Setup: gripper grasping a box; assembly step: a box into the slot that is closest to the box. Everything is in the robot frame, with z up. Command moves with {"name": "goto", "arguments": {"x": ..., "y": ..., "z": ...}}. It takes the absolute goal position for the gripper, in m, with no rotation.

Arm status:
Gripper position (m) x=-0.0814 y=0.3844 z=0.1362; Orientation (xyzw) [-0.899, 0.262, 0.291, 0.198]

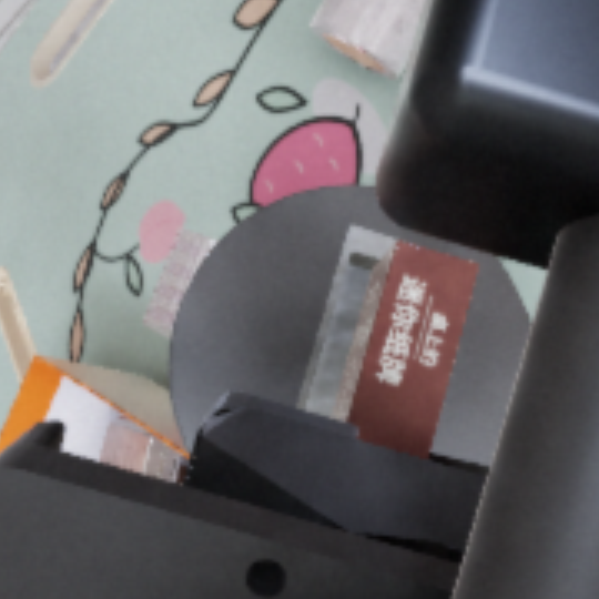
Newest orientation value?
[-0.899, 0.262, 0.291, 0.198]

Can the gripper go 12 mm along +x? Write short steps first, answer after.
Now at x=-0.0814 y=0.3844 z=0.1362
Move by x=0.0120 y=0.0000 z=0.0000
x: -0.0814 + 0.0120 = -0.0694
y: 0.3844 + 0.0000 = 0.3844
z: 0.1362 + 0.0000 = 0.1362
Answer: {"name": "goto", "arguments": {"x": -0.0694, "y": 0.3844, "z": 0.1362}}
